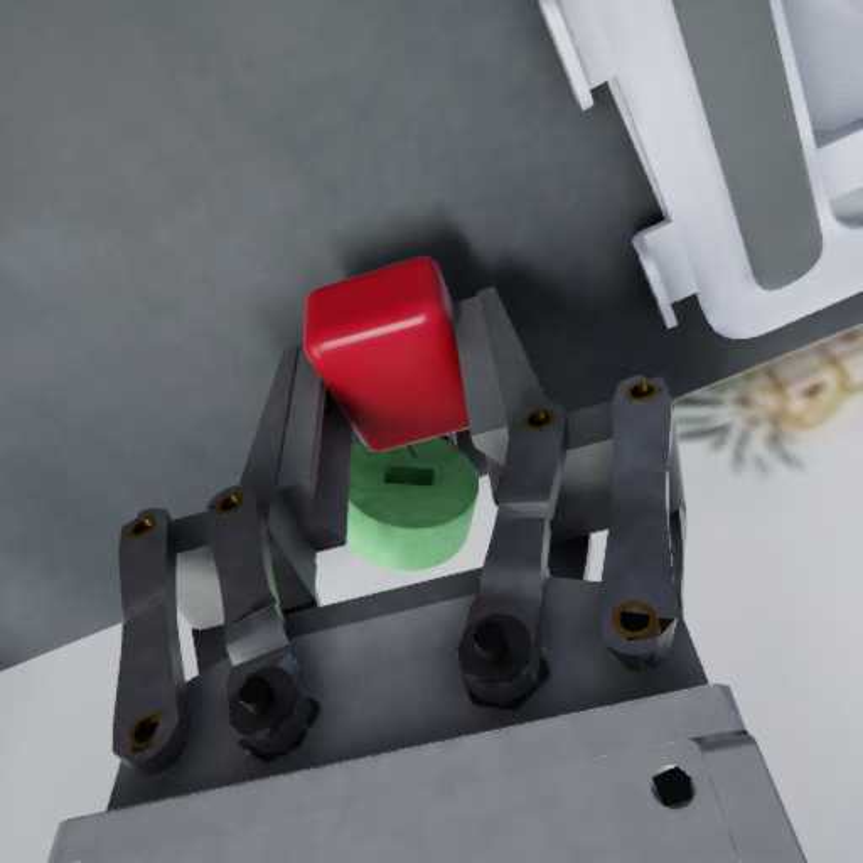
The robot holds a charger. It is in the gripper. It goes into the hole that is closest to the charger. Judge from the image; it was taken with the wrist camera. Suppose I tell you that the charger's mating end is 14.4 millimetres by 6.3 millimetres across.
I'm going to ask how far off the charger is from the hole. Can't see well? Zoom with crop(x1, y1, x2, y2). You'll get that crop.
crop(310, 290, 520, 500)
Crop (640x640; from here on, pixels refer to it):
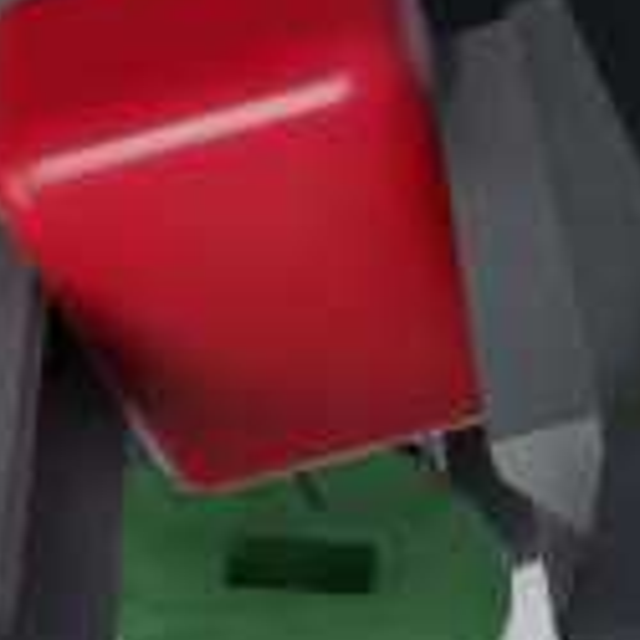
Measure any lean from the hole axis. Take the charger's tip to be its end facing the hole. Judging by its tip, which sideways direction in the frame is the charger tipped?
Right
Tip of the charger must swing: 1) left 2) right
1
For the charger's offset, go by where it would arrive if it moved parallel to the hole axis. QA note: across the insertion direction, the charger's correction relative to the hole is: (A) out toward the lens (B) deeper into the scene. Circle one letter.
A
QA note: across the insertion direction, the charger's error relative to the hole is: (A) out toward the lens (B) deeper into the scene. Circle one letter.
B
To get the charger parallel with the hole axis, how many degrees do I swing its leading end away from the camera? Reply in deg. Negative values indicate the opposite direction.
-15
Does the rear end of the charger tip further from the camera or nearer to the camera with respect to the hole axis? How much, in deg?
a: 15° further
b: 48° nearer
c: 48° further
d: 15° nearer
d
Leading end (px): (378, 474)
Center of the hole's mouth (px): (301, 564)
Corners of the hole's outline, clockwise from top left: (227, 533), (376, 544), (378, 596), (225, 585)
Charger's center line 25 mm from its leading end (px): (301, 323)
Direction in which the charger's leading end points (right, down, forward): [0.29, 0.57, 0.77]
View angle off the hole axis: 46°
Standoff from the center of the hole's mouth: 11.2 mm
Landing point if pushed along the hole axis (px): (365, 552)
